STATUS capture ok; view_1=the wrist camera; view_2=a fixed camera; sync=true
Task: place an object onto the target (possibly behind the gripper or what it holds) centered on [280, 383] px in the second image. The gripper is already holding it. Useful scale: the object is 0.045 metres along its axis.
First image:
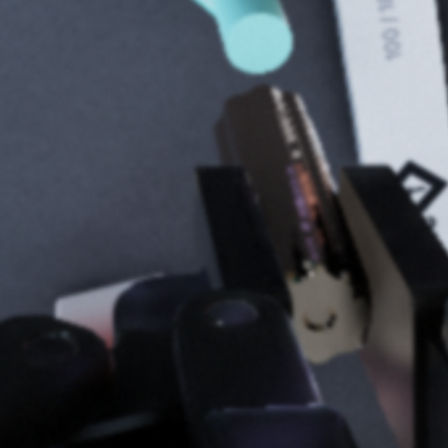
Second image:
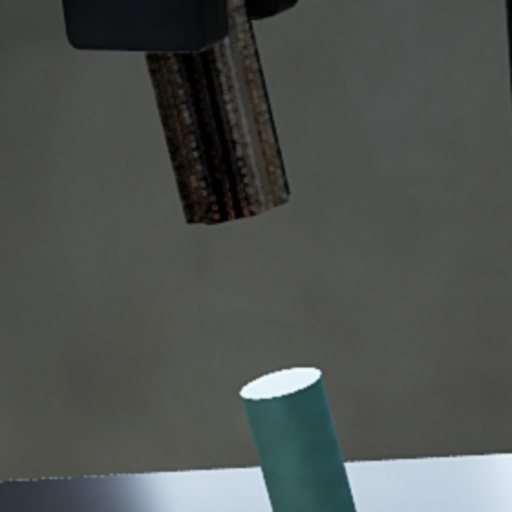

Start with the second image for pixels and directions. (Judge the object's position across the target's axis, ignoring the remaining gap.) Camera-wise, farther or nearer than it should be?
Farther
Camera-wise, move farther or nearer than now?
Nearer
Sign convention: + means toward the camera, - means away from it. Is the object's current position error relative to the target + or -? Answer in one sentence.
The error is -.
